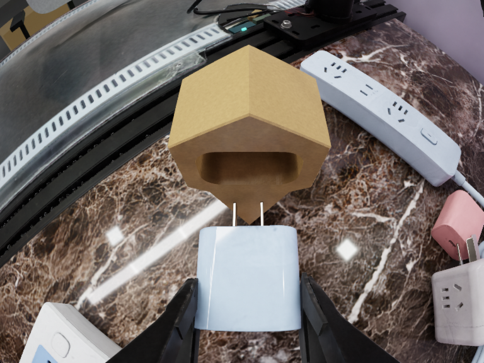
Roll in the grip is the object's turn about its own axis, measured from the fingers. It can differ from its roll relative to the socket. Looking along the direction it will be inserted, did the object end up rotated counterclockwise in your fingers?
Yes

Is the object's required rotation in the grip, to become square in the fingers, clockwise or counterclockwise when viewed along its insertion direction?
Clockwise

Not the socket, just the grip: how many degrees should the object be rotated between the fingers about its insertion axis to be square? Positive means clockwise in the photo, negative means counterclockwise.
4°

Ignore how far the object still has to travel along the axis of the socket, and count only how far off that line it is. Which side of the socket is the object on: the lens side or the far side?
the far side

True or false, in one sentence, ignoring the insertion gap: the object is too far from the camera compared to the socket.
True, it is too far from the camera.

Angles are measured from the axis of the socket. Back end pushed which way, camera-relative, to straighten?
Away from the camera.

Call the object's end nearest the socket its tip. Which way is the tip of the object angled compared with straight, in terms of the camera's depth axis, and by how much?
Away from the camera, 4°

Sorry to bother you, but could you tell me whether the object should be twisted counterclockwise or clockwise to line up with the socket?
Clockwise

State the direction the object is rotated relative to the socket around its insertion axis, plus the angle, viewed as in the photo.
counterclockwise, 3°
